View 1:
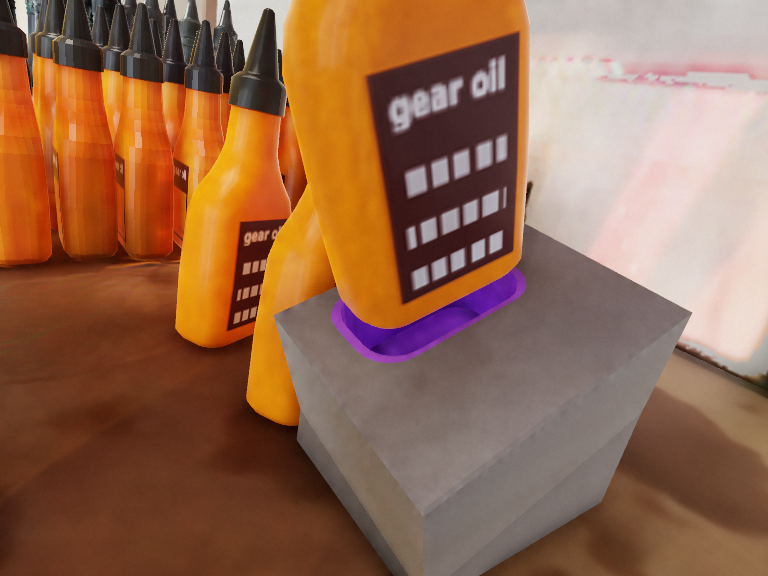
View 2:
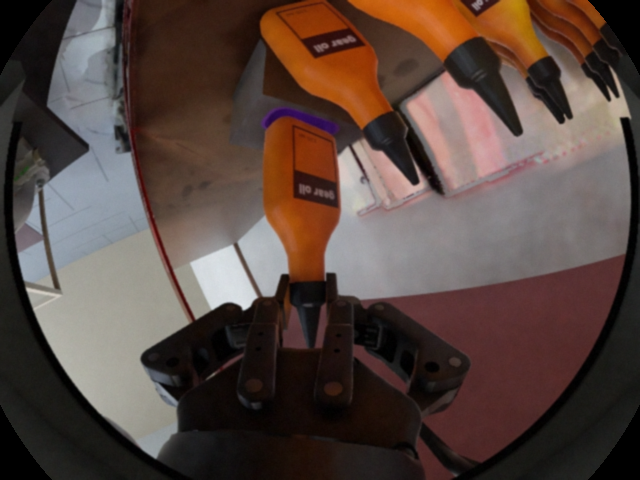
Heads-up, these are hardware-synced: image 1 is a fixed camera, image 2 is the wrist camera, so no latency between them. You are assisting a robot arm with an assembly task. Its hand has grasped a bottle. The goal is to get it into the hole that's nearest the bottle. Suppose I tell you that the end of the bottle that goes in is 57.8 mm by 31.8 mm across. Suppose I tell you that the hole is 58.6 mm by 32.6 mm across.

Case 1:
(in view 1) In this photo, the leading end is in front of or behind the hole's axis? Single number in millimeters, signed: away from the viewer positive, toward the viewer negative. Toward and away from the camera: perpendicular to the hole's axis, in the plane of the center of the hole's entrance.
-0.4
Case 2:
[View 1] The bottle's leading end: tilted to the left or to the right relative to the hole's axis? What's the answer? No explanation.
Right
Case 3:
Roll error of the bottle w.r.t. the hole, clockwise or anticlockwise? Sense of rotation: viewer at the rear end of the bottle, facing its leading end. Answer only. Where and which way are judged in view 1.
Clockwise
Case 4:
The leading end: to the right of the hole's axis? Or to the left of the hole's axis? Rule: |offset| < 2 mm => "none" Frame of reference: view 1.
none
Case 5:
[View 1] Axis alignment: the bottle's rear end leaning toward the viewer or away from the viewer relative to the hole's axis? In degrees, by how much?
1.5° away
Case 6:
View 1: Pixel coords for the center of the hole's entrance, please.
(431, 295)
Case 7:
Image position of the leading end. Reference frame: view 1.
(431, 279)
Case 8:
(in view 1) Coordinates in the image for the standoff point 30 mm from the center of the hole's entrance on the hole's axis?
(432, 214)
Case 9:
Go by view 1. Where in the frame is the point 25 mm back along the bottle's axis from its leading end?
(424, 208)
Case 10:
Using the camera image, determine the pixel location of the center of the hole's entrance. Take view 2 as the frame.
(301, 126)
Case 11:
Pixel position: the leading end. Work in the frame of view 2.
(301, 133)
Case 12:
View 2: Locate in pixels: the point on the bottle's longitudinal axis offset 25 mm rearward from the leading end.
(302, 159)
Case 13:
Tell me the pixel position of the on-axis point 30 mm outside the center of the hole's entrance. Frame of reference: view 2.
(302, 158)
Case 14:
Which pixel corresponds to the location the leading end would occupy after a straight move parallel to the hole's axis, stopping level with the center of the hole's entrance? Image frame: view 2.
(300, 126)
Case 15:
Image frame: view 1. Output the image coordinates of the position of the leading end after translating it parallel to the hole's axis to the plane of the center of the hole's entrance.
(431, 296)
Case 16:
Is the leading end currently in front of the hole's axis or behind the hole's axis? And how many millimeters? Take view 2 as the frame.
0.2 mm behind
